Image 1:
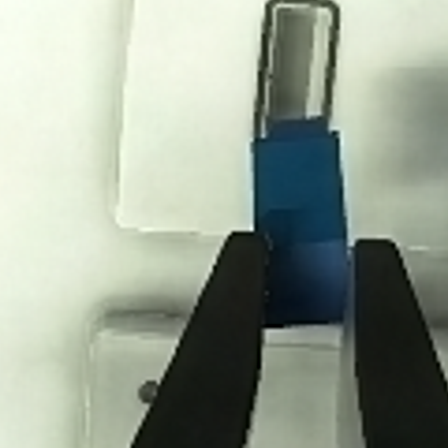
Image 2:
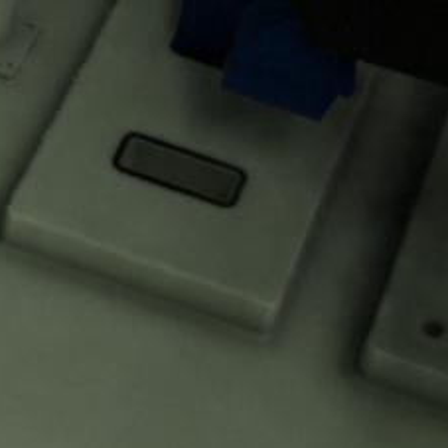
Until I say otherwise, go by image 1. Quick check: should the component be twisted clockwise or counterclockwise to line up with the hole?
clockwise
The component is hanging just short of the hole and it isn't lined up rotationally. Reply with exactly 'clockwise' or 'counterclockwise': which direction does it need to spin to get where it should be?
clockwise
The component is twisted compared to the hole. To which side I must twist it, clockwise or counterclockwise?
Clockwise
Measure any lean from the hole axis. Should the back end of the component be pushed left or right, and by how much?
Right, 7°
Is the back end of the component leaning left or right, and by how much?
Left, 7°
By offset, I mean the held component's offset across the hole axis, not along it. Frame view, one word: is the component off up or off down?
down
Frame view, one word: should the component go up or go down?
up
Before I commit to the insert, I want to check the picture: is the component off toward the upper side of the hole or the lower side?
It's off toward the lower side in the picture.
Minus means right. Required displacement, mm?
-2.3 mm
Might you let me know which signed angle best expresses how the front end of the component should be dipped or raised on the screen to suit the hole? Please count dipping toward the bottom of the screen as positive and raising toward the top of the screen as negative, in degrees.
+12°
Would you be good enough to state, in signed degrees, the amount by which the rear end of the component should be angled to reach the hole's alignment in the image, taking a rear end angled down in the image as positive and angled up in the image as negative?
-12°
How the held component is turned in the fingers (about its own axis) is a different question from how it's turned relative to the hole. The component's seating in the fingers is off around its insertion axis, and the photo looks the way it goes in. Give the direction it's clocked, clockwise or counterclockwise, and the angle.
counterclockwise, 10°
